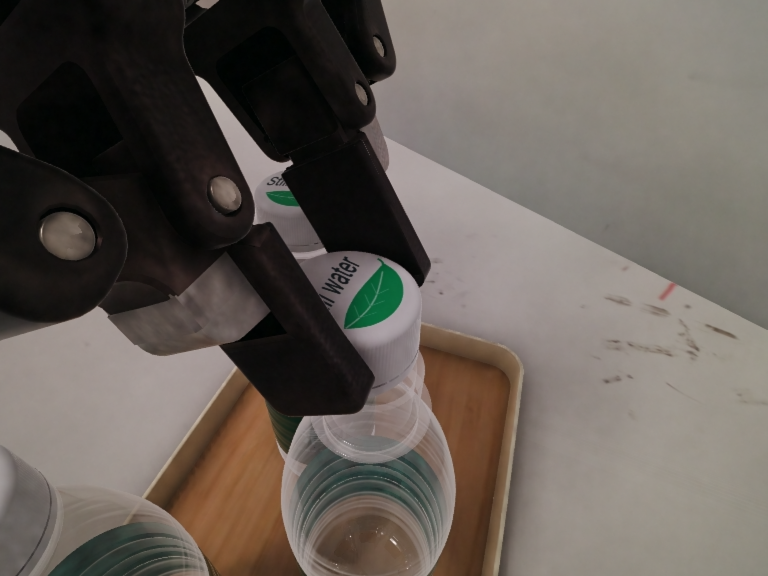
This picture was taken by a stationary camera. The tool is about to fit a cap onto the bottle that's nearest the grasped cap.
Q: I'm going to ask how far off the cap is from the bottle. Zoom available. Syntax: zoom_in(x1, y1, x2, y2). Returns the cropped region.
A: zoom_in(230, 280, 490, 540)
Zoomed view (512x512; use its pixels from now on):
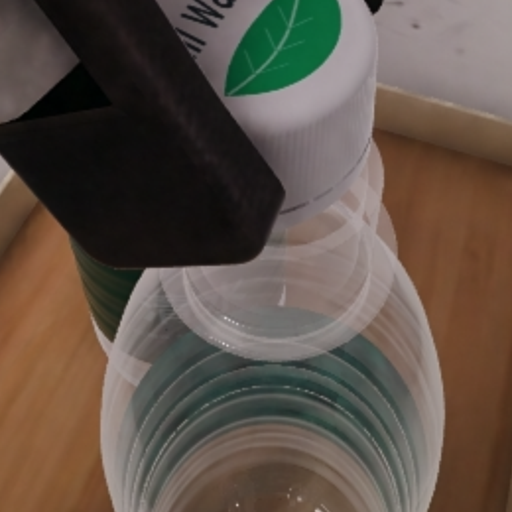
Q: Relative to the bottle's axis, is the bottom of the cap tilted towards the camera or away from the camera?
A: Towards
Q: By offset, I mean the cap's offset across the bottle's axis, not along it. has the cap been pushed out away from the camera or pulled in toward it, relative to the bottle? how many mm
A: pushed out away from the camera, 2.5 mm
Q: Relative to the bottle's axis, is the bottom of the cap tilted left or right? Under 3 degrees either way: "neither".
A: neither
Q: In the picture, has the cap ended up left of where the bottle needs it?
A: Yes
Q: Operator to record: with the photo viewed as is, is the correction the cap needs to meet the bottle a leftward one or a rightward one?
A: Rightward
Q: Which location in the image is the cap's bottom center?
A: [234, 124]
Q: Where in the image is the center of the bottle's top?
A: [280, 167]
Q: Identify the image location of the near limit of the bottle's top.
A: [282, 262]
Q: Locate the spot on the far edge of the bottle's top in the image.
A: [277, 88]
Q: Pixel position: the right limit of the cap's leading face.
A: [370, 124]
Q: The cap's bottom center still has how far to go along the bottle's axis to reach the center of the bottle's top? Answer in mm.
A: 5.2 mm
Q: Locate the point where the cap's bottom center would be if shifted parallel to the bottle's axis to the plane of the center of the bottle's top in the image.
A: [235, 151]
